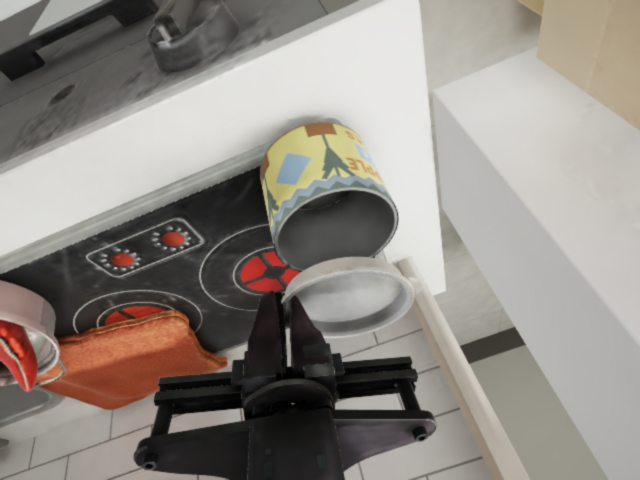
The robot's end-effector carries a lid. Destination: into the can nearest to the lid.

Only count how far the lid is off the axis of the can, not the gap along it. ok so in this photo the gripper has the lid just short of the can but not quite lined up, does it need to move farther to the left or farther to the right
farther to the right

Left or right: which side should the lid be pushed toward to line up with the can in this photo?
right

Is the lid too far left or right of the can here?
left

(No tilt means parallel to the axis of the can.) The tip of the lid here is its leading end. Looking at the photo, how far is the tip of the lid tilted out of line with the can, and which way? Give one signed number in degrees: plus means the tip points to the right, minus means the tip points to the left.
6.9°

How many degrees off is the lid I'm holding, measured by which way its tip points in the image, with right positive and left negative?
6.9°

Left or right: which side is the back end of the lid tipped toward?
Left

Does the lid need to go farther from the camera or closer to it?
Closer to the camera, by 16.6 mm.
